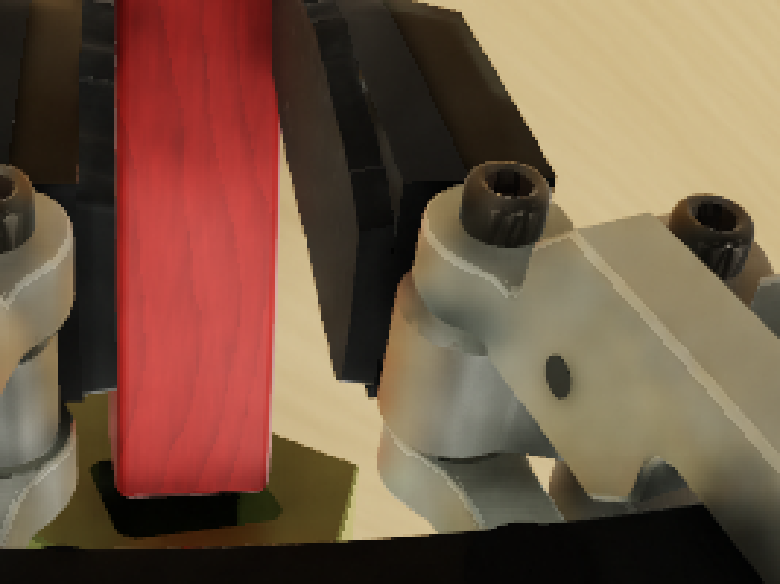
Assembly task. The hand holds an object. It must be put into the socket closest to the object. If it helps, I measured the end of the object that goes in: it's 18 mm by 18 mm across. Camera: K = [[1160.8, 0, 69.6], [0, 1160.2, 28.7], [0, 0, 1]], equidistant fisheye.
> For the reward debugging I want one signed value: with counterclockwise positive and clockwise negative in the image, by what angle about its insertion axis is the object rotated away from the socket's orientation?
-9°

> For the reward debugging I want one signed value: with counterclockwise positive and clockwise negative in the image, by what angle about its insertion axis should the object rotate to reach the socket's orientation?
9°

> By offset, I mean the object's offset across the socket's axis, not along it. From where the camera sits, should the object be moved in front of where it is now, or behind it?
in front
